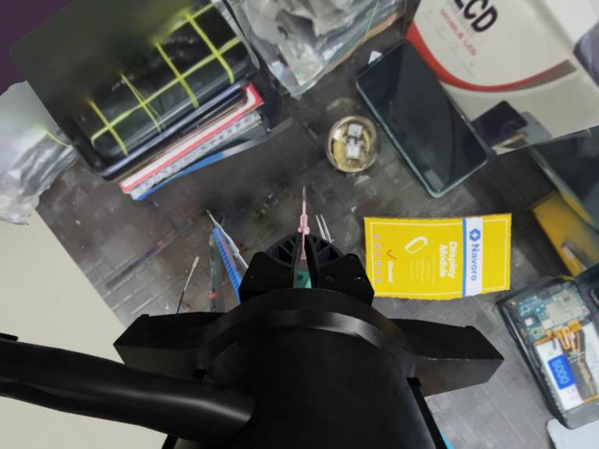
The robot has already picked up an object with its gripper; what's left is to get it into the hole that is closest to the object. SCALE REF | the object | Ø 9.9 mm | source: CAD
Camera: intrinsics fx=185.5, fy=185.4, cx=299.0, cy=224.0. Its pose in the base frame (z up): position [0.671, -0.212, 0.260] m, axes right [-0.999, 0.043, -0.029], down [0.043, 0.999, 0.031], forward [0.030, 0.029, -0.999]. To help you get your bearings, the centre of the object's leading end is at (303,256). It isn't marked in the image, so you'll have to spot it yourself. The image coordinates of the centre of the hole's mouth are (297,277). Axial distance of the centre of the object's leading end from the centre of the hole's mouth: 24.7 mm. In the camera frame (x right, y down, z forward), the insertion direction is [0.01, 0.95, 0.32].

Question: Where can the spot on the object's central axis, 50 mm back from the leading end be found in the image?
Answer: (304,204)

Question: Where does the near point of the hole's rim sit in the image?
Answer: (297,280)

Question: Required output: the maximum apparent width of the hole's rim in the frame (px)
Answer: 11 px

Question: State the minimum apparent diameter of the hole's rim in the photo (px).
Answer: 6 px

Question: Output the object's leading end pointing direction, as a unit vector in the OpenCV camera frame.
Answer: [-0.01, 0.94, 0.33]

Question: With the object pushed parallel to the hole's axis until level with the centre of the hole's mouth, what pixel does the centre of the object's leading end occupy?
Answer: (303,279)

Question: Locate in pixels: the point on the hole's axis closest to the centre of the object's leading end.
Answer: (297,255)

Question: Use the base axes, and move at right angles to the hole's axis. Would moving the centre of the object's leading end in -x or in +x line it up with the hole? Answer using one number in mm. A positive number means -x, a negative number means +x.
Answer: -5.8

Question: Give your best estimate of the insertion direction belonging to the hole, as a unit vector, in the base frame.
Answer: [0.04, 0.96, -0.29]

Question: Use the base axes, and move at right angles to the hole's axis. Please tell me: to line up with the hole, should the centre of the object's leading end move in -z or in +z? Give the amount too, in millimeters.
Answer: -z, 3.3 mm

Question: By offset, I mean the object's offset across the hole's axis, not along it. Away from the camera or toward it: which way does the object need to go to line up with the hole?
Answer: away

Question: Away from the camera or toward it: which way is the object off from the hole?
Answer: toward

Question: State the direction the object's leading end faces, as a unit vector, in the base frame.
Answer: [0.06, 0.95, -0.30]

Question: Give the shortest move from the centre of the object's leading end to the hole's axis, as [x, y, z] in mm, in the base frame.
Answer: [5.8, -1.2, -3.3]
